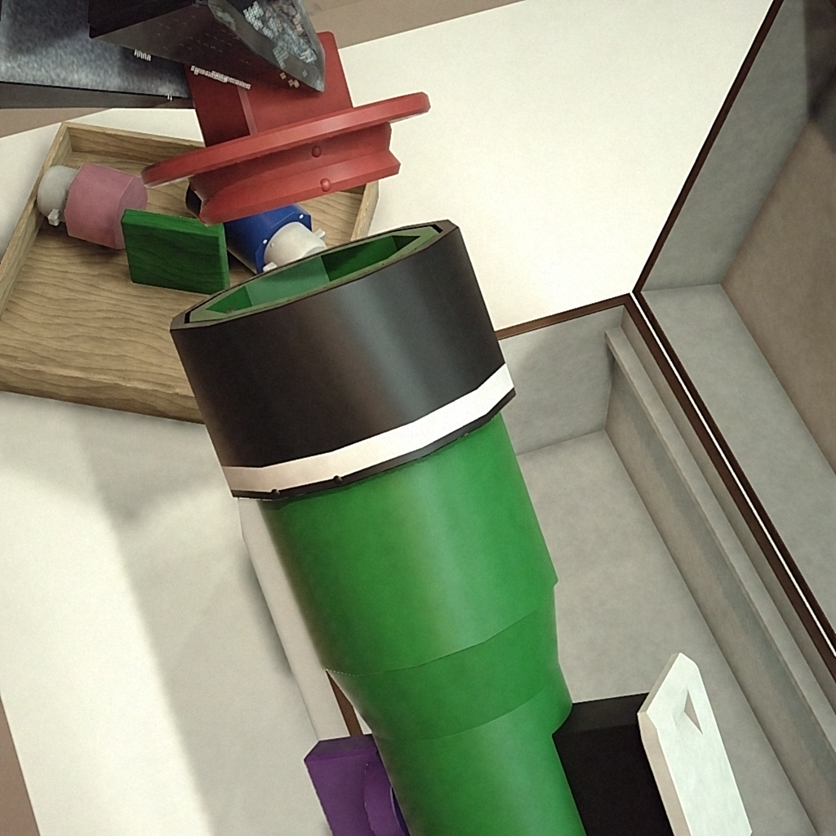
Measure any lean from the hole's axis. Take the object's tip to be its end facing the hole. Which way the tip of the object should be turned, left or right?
It should be turned to the right.
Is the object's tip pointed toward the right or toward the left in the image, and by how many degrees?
Toward the left, 4°
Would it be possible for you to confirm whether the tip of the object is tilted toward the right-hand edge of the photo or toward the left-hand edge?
It is tilted toward the left-hand edge.
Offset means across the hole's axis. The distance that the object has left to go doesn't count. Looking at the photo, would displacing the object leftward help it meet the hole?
Yes
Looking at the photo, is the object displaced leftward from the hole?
No
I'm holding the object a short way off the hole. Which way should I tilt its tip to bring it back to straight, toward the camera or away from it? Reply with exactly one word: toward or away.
away
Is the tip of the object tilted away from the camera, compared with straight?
No
